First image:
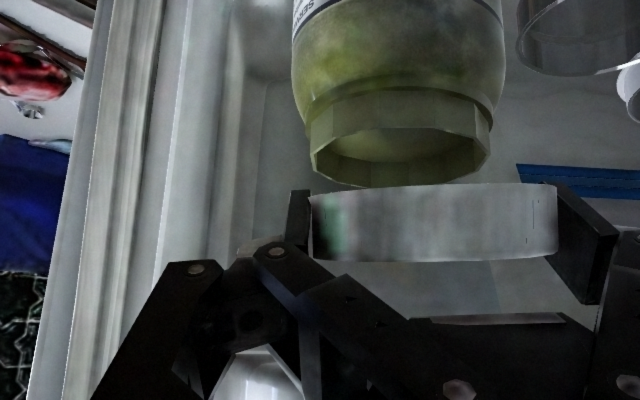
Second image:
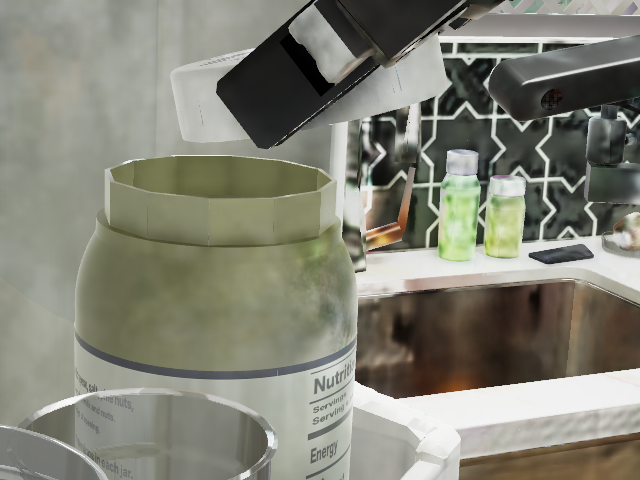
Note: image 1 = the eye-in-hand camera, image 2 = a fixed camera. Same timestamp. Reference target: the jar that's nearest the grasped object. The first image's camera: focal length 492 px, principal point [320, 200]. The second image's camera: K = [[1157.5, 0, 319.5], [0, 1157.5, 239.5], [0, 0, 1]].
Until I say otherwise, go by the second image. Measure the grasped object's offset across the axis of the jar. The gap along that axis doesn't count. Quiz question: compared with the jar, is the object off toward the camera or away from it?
Toward it

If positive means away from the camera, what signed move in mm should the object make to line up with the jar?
+14.4 mm

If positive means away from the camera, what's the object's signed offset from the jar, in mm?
-14.4 mm

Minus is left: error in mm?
26.6 mm

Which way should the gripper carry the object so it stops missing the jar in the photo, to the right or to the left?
It should carry it to the left.

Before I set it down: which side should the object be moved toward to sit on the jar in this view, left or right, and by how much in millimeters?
Left, 26.6 millimeters

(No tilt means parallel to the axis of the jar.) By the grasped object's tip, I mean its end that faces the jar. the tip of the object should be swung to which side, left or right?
left

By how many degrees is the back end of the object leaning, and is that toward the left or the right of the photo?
13°, toward the left.

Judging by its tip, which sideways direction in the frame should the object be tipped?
Left

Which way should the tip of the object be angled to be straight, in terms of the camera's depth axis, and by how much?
Away from the camera, 2°
